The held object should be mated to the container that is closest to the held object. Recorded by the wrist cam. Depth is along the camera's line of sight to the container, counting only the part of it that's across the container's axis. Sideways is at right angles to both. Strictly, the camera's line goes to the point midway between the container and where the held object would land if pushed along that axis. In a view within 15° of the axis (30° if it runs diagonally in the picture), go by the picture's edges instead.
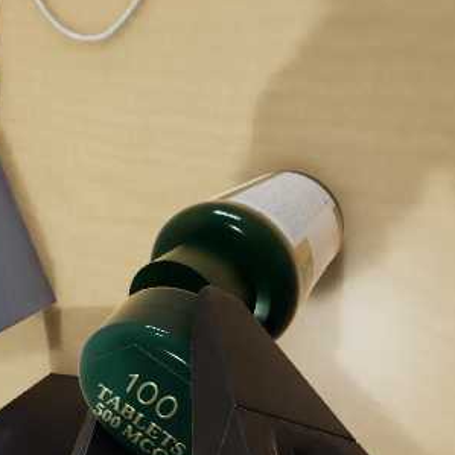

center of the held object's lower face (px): [180, 353]
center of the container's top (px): [174, 315]
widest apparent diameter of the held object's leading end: 157 px
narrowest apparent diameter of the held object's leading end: 112 px
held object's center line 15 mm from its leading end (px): [155, 395]
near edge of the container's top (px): [209, 282]
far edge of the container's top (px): [145, 344]
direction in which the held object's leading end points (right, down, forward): [0.38, -0.37, 0.85]
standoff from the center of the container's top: 4.2 mm
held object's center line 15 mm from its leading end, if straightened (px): [146, 386]
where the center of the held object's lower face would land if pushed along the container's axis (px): [188, 345]
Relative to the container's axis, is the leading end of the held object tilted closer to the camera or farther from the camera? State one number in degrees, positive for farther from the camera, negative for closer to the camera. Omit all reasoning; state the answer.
+1
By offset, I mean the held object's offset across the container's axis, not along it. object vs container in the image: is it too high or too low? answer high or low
low
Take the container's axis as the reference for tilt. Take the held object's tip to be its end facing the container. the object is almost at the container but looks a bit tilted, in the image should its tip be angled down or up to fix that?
its tip should be angled down.
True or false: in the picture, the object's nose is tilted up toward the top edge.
True
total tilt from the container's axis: 11°
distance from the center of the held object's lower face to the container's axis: 8.7 mm
